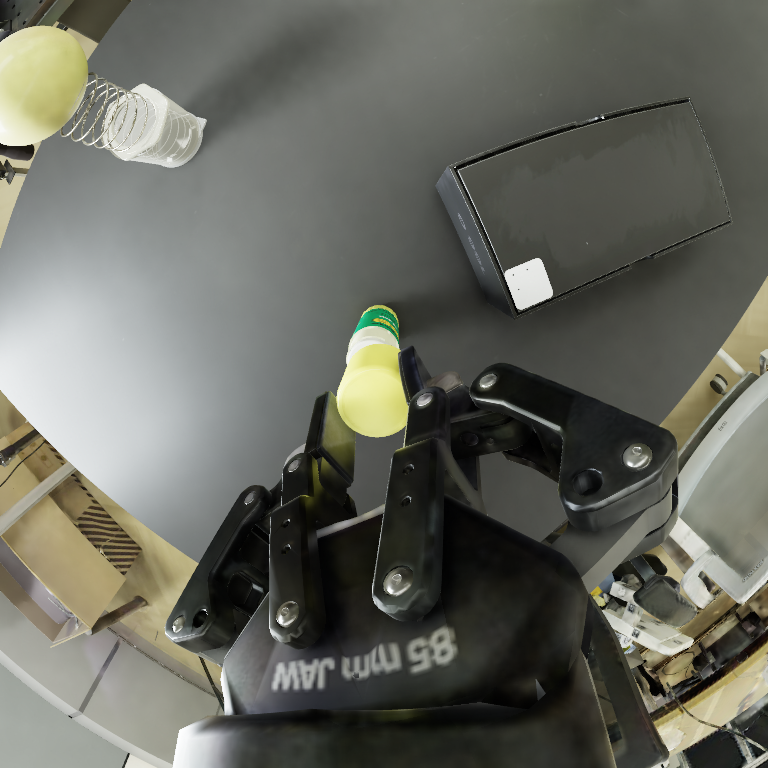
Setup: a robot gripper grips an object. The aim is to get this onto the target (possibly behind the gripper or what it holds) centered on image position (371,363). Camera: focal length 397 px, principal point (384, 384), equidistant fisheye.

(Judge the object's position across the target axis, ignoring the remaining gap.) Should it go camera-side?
No.

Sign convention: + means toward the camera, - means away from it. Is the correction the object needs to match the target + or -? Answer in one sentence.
The correction is -.

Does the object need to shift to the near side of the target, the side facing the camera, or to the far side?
far

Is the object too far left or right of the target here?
right

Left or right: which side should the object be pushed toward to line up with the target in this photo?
left

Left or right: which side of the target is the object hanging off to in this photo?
right

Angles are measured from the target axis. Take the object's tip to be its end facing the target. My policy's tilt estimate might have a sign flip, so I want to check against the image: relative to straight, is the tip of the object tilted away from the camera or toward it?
The tip is tilted toward the camera.
